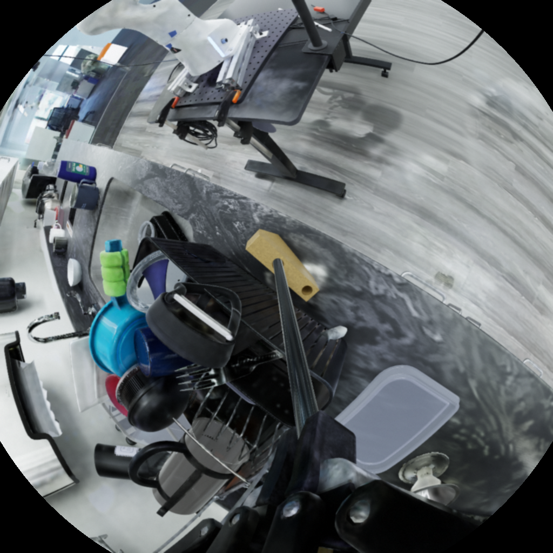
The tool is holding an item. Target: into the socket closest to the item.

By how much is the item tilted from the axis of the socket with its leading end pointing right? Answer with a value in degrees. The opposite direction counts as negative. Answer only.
0
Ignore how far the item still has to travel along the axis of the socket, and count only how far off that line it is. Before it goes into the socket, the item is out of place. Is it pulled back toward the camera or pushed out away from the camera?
Pulled back
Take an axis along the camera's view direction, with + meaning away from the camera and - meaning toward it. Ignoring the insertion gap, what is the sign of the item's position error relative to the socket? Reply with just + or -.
-
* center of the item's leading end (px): [277, 262]
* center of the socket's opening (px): [278, 264]
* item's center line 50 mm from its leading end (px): [281, 281]
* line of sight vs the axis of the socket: 21 degrees
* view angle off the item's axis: 21 degrees
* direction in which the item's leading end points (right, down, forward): [-0.06, -0.40, 0.91]
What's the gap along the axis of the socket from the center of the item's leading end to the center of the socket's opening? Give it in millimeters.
Hard to tell at this size: about 0 to 15 mm. A closer look would settle it.
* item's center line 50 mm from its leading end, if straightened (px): [281, 281]
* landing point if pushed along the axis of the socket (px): [276, 259]
